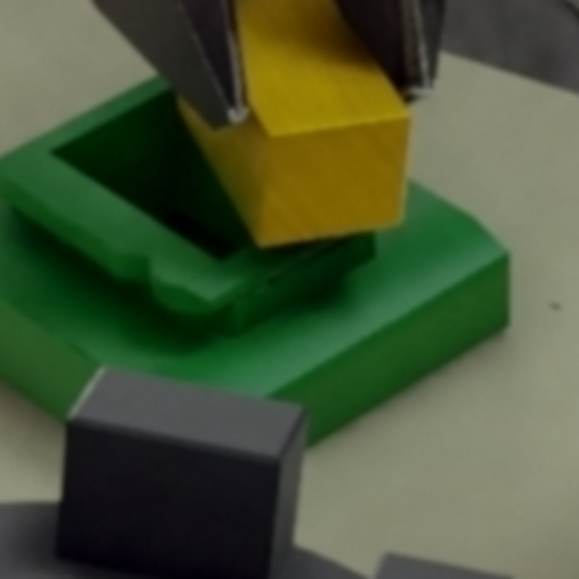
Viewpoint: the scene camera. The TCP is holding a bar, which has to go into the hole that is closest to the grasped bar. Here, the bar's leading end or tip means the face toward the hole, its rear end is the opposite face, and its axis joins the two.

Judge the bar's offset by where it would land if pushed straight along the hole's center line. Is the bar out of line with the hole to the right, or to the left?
right

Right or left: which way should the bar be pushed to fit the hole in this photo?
It should be pushed to the left.

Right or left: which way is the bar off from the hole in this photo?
It's off to the right.

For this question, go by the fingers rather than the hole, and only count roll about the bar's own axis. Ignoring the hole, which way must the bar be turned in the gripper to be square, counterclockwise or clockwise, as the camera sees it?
It must be turned counterclockwise in the gripper.

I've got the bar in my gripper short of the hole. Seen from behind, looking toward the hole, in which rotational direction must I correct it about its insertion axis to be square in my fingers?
Counter-clockwise

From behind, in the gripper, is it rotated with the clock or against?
with

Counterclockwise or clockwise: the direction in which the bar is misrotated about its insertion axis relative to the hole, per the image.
clockwise

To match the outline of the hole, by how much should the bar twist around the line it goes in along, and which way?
Anticlockwise, 22°.

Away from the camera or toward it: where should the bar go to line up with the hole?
Away from it

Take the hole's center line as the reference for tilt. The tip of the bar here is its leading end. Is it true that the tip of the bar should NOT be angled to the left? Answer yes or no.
yes
